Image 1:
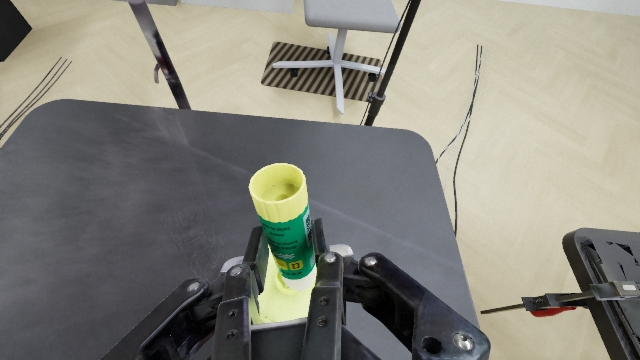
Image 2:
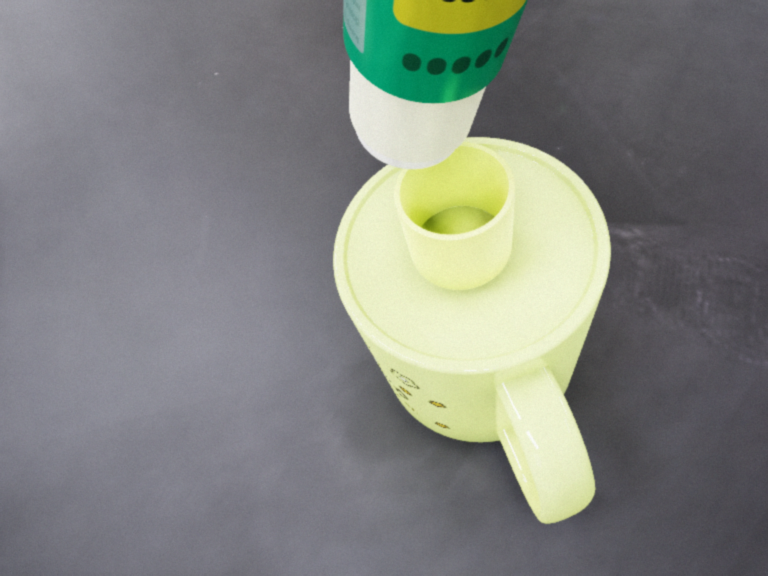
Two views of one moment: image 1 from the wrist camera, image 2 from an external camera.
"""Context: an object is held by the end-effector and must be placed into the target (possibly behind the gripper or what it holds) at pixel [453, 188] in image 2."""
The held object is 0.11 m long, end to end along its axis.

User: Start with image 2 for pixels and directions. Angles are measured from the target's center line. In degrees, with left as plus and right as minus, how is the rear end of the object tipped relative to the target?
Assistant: -15°
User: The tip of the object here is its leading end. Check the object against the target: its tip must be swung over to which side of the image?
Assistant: Right
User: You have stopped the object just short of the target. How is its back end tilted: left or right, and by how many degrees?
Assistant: Right, 15°
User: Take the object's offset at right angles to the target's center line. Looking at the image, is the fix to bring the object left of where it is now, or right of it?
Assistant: The fix is to bring it right.
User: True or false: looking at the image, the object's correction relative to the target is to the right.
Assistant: True
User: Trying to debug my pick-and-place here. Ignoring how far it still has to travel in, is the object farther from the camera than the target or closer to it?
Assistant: Farther
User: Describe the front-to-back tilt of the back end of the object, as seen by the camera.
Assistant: Leaning toward the camera
